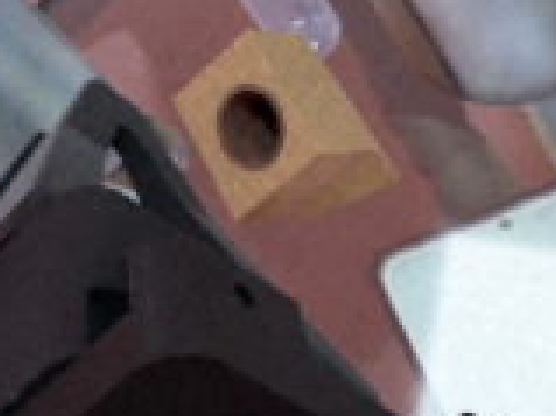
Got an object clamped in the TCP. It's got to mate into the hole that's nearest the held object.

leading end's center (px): (159, 160)
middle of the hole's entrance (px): (249, 126)
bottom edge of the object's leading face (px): (157, 197)
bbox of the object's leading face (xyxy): [132, 125, 188, 196]
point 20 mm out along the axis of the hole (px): (203, 128)
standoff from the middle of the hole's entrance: 35.4 mm
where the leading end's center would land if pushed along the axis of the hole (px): (247, 153)
